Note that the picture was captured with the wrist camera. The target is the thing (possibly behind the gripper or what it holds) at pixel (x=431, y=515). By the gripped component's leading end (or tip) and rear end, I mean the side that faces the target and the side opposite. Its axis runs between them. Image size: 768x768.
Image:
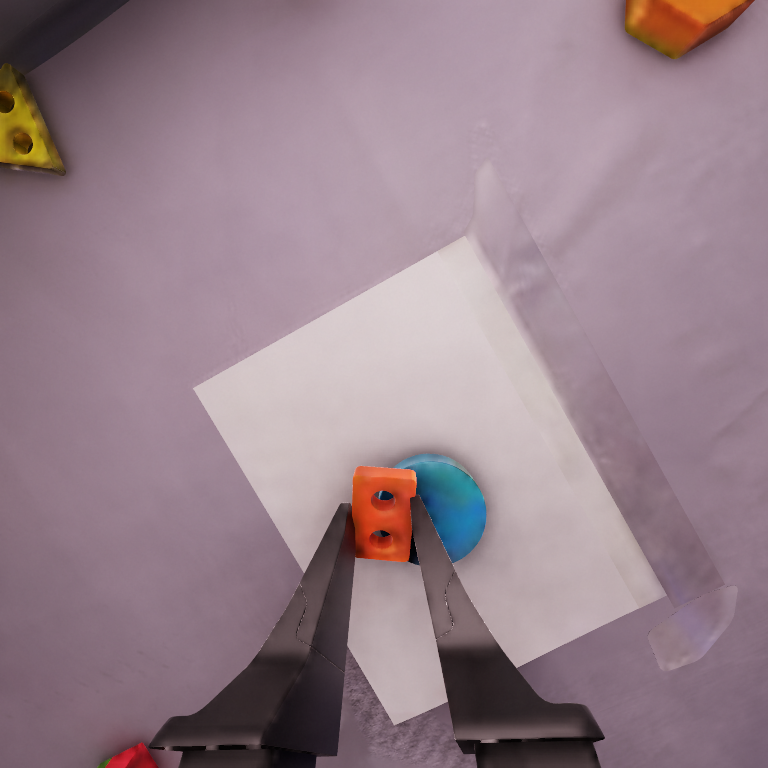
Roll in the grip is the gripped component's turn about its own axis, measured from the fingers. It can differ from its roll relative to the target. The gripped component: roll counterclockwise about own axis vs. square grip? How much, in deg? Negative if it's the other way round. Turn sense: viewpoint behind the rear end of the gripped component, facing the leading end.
-13

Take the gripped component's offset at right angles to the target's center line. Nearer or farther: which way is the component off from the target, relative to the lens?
Nearer

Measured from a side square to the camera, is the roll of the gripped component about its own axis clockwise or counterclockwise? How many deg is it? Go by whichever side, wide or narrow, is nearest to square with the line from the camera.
counterclockwise, 2°

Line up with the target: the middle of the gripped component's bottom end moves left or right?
right

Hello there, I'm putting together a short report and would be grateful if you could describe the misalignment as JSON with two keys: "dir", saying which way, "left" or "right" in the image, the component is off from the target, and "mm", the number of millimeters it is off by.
{"dir": "left", "mm": 21.9}

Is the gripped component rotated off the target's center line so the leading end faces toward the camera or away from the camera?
toward

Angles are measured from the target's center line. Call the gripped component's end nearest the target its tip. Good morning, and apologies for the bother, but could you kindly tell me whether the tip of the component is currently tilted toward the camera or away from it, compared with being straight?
Toward

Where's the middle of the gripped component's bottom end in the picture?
(383, 509)

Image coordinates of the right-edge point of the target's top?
(487, 512)

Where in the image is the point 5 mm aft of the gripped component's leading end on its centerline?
(382, 517)

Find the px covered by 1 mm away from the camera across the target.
2.1

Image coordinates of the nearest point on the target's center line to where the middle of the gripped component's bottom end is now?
(434, 526)

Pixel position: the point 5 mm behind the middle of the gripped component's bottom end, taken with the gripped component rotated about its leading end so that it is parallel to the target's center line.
(382, 514)

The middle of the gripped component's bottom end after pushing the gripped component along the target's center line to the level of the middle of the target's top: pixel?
(384, 499)
